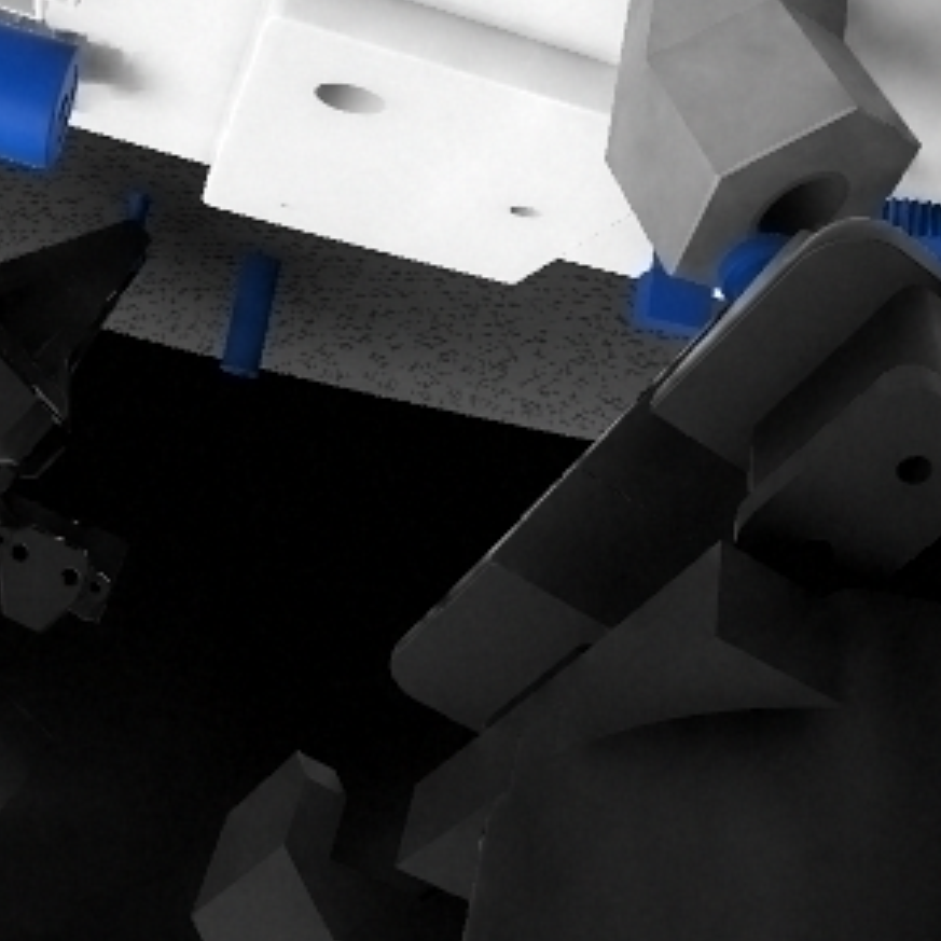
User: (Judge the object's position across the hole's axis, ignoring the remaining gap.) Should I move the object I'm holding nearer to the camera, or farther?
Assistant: I should move it farther.
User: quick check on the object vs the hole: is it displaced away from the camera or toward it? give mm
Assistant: toward the camera, 4.7 mm
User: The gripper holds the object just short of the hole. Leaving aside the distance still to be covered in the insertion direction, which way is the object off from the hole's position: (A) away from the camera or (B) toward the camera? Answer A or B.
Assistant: B
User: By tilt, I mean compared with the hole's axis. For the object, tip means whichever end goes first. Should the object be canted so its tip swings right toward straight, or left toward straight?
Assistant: Left
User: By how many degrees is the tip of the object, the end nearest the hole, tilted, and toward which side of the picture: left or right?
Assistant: 7° to the right
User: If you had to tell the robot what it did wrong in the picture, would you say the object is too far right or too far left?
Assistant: I'd say it's too far left.
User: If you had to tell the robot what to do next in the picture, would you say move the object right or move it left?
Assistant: I'd say move it right.
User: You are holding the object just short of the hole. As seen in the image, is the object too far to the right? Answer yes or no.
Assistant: No
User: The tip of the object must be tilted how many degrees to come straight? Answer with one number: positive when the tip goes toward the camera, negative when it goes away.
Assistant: +15°
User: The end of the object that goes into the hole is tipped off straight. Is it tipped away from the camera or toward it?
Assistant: away
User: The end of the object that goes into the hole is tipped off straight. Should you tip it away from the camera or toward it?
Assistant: toward
